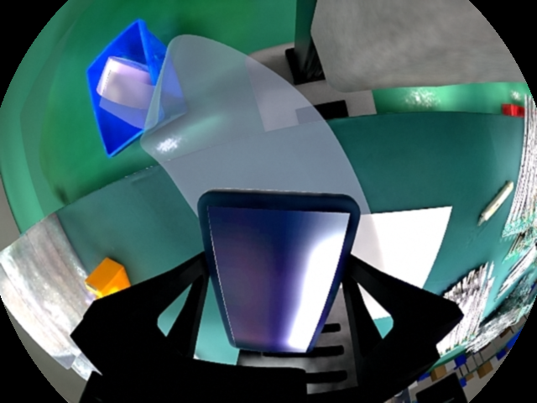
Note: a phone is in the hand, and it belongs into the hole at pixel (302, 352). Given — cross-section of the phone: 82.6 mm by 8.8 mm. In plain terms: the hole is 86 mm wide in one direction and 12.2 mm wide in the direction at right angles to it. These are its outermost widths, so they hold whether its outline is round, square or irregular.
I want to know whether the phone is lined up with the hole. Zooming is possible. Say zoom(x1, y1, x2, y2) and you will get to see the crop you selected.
zoom(130, 133, 400, 403)
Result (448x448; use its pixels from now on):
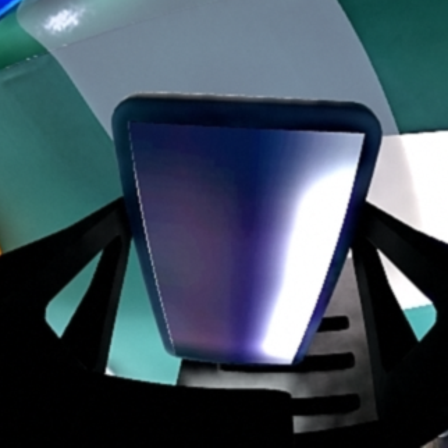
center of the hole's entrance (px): x=286, y=364
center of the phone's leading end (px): x=233, y=359
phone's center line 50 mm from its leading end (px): x=235, y=323
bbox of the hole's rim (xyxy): [217, 352, 355, 372]
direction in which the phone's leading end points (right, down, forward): [-0.01, 0.91, 0.40]
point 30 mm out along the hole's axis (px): x=289, y=344
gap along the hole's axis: 4 mm
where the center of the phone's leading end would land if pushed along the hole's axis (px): x=233, y=361
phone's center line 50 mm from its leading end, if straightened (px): x=227, y=321

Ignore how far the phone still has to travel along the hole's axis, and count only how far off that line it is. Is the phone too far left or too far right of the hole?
left

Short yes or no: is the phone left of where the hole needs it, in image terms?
Yes

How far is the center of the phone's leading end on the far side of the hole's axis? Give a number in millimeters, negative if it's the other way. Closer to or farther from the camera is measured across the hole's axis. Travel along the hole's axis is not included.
+3

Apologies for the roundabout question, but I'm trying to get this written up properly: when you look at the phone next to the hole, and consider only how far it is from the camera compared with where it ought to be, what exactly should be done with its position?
Move it closer to the camera

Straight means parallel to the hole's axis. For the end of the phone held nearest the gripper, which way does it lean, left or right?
right

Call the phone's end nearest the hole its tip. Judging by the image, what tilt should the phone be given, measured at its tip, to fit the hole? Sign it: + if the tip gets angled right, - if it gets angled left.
5.0°

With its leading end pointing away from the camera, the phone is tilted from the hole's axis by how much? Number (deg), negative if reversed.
+0.8
